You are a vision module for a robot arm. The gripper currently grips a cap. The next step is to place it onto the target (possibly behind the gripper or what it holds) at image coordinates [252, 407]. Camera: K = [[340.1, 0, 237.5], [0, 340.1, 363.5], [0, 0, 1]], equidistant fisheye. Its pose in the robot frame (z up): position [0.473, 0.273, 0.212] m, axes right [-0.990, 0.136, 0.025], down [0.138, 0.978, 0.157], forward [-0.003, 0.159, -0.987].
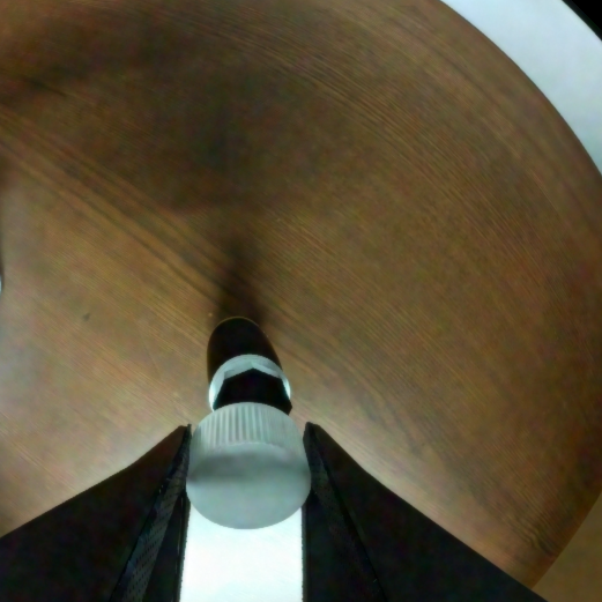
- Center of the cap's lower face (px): (246, 450)
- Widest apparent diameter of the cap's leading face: 112 px
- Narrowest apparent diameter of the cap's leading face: 88 px
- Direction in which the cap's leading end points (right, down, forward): [-0.02, -0.40, 0.92]
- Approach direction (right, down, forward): [-0.02, -0.16, 0.99]
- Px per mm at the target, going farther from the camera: 3.0
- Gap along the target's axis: 17 mm
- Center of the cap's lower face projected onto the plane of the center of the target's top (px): (243, 429)
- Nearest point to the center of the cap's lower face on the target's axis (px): (257, 425)
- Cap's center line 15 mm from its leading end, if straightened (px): (249, 476)
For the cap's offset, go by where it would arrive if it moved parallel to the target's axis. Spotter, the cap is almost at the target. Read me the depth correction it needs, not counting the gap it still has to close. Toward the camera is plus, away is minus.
+7 mm
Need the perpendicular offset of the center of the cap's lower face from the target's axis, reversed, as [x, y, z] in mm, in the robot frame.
[-3.8, -6.7, 0.0]
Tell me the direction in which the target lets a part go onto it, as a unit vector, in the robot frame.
[0.00, 0.00, -1.00]
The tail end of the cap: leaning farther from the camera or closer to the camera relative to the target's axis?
Farther
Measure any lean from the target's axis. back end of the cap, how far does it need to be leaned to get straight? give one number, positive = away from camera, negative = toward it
-14°
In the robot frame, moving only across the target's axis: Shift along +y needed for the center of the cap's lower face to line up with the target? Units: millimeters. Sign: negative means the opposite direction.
-7
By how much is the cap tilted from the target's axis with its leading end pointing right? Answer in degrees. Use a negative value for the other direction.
3
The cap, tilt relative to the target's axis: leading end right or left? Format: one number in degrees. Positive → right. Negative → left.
3
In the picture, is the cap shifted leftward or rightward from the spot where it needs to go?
It's shifted leftward.
